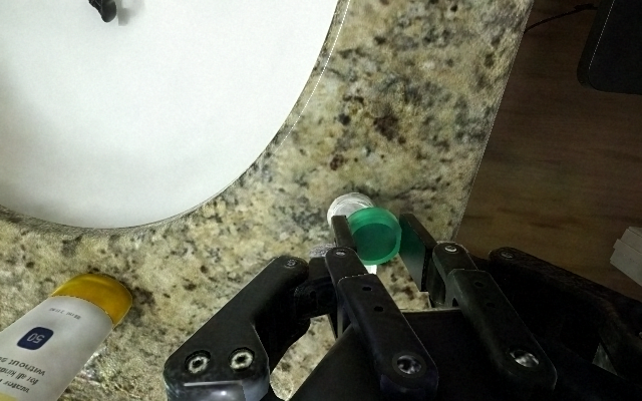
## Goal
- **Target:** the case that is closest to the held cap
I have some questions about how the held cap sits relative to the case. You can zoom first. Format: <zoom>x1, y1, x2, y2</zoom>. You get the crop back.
<zoom>300, 150, 440, 290</zoom>
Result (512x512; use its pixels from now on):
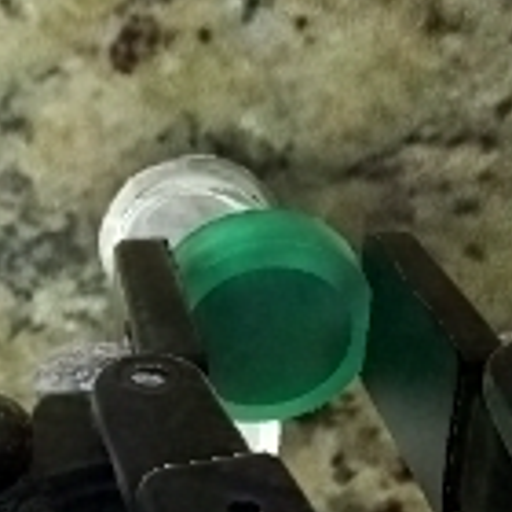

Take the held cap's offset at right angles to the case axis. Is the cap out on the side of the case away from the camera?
No

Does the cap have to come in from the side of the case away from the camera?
No

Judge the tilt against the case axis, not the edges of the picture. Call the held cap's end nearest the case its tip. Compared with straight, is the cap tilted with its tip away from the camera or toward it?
It's tilted with its tip toward the camera.
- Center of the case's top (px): (196, 260)
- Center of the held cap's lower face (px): (255, 299)
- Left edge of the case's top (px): (116, 274)
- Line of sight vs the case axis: 26.4°
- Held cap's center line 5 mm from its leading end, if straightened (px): (258, 316)
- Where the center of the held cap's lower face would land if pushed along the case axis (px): (237, 217)
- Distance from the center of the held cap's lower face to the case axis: 10.1 mm
